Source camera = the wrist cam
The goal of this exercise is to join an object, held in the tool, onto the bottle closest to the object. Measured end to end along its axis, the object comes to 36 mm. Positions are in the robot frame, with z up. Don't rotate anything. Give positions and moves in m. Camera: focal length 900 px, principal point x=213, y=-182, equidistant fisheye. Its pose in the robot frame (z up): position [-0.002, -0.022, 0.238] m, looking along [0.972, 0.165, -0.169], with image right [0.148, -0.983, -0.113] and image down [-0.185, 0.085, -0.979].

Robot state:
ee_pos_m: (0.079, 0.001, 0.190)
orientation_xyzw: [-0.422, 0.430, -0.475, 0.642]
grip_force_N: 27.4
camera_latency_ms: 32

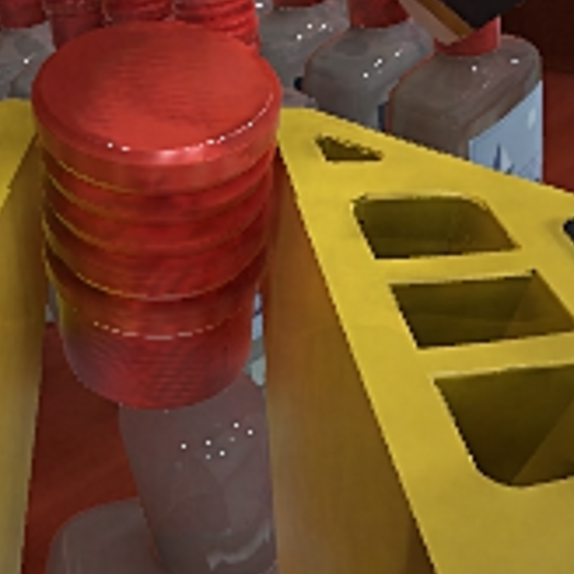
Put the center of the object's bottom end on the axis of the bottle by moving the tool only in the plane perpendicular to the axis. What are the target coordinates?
(0.084, 0.000, 0.190)

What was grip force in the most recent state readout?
27.4 N
